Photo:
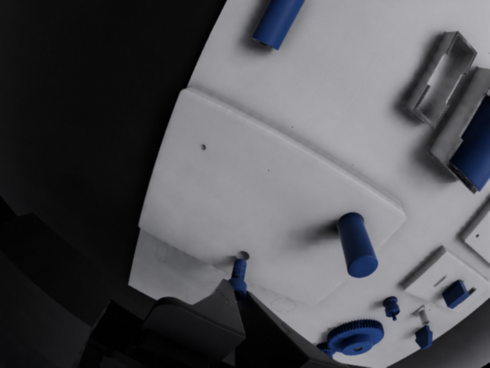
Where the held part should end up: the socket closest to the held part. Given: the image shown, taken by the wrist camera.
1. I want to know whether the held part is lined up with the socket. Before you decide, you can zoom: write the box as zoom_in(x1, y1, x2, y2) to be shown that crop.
zoom_in(180, 220, 280, 320)
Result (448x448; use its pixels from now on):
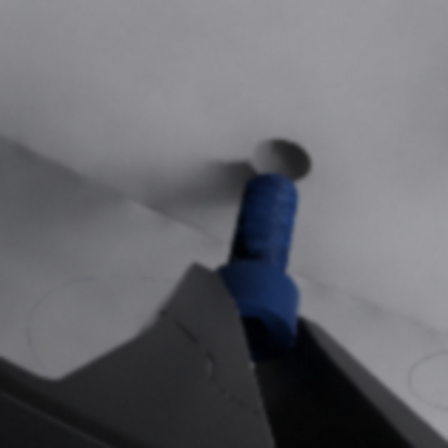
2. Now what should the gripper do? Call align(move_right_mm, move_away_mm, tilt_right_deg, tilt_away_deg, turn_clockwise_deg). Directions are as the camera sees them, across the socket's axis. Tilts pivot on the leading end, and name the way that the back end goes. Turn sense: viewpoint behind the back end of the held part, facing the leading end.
align(0.2, -2.5, -2, 4, 0)
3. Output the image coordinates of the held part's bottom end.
(271, 192)
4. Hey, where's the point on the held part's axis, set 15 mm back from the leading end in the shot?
(258, 264)
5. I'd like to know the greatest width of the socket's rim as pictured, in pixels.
60
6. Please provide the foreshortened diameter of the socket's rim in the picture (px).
41
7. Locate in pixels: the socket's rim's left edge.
(251, 154)
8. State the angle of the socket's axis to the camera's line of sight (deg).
45
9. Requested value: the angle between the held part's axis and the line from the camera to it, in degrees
43
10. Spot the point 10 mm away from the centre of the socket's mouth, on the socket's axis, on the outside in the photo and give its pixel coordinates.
(268, 209)
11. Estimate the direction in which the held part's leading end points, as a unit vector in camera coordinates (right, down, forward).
[0.11, -0.41, 0.90]
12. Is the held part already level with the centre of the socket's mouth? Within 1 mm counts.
No
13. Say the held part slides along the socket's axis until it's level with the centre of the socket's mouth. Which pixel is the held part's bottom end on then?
(276, 172)
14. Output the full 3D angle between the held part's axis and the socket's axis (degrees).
4
